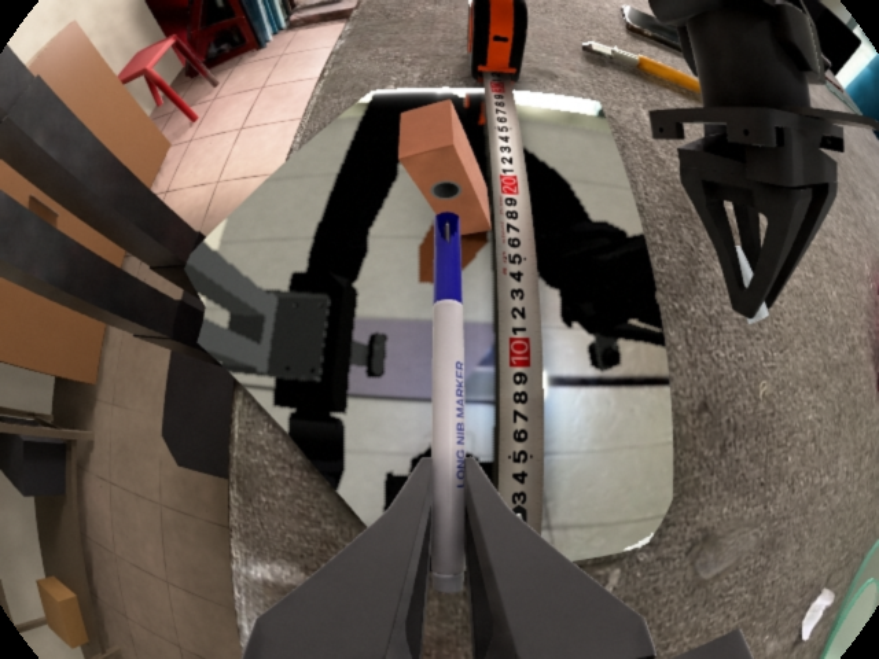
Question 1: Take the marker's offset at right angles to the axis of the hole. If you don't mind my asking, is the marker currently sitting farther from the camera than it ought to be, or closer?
closer
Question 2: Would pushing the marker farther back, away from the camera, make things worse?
No
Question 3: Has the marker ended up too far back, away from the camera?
No
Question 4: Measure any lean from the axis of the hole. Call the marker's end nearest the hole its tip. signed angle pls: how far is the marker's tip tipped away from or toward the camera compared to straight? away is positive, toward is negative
+6°
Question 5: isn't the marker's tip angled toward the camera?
no
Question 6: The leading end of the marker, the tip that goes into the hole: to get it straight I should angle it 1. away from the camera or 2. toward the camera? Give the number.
2
